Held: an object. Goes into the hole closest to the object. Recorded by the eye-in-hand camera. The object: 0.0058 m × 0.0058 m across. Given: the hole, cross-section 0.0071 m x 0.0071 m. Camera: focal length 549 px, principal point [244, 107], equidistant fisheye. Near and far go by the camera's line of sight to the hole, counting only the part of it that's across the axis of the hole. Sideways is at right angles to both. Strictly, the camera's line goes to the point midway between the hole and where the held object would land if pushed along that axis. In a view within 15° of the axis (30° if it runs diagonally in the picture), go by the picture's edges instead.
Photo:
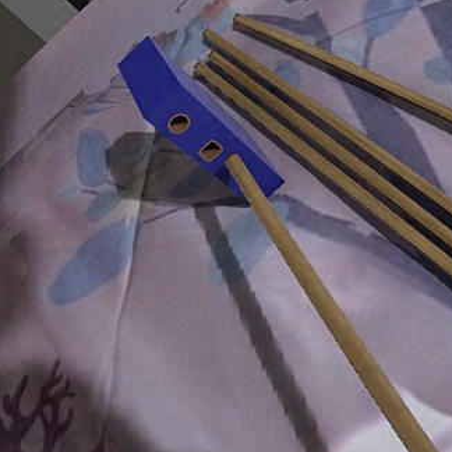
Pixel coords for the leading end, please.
[231, 159]

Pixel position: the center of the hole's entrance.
[210, 151]

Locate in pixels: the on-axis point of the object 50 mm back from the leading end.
[286, 245]

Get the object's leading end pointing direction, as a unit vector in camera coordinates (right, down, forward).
[-0.36, -0.47, 0.81]

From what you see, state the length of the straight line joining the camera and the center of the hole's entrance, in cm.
21.5 cm

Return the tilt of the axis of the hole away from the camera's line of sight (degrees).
42 deg

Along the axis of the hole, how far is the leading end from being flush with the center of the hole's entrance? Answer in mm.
9.8 mm

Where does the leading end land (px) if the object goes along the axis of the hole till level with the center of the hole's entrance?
[221, 144]

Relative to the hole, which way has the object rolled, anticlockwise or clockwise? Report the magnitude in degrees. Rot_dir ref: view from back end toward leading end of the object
Unclear from this view: probably between 31 deg clockwise and 0 deg. I'd look again from closer, or from another side.

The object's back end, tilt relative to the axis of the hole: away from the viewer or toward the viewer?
Toward

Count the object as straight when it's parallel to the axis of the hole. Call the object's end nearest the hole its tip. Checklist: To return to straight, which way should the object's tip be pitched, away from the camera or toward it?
The tip should be pitched 4° toward the camera.

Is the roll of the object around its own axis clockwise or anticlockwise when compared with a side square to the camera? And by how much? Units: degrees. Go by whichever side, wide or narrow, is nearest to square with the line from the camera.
Can't tell exactly from this view: probably between 9 deg clockwise and 21 deg anticlockwise. I'd look again from closer, or from another side.

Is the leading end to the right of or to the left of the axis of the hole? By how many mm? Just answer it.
Right, 4.9 mm

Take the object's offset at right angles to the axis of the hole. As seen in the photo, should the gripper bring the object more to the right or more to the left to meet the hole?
It should bring it more to the left.
